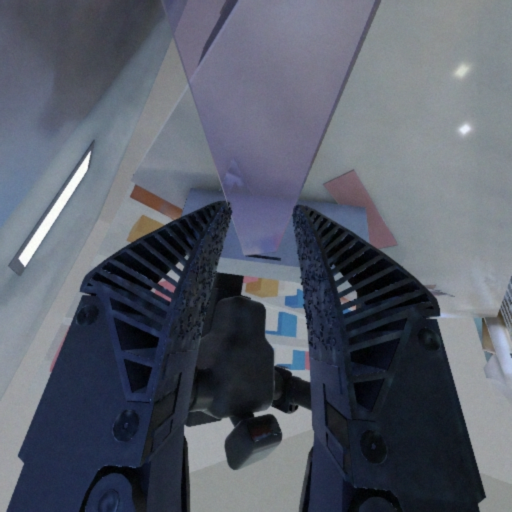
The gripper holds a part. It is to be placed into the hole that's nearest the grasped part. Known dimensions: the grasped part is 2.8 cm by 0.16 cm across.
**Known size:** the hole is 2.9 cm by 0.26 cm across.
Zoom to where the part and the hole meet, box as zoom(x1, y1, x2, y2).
zoom(200, 120, 360, 280)
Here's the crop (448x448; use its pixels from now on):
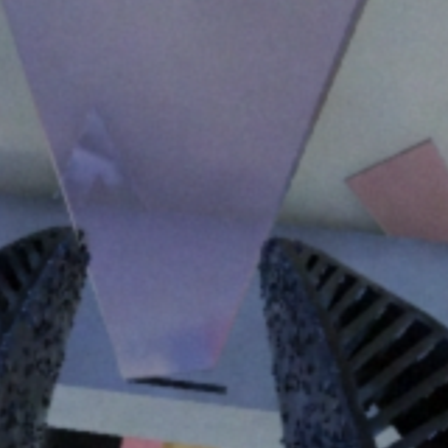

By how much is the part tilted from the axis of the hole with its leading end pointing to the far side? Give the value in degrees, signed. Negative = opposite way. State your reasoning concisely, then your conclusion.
If it were straight, the part would be seen about 24° from end-on
It's seen about 13° from end-on
Its tail end leans 24 - 13 = 11° to the near side, so its leading end points to the far side
Final answer: 11

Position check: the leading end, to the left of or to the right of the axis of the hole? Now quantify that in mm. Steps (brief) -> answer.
Leading end at [168, 374], hole at [176, 384]
Gap along the axis ≈ 11.4 mm
Pushed straight in, it lands at [167, 387]
Its miss has a component of 8.5 px left
Scale that way ≈ 2.99 px/mm
Offset = 8.5 / 2.99 = 2.8 mm
Final answer: left, 2.8 mm

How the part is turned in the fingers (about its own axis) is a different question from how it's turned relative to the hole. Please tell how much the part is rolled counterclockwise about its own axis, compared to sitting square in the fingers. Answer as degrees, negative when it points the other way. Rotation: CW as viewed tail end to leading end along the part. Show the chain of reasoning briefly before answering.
Across its leading end, its midline runs from [123, 379] to [212, 368]
Square in the fingers, that would run from [123, 371] to [212, 376]
So it's rolled about 11° counterclockwise
Final answer: 11

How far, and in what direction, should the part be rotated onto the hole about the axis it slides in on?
15 degrees clockwise
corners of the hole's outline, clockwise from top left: [133, 375], [219, 385], [218, 393], [132, 382]
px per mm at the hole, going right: 3.0
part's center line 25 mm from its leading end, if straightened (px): [170, 336]
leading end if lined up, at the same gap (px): [177, 369]
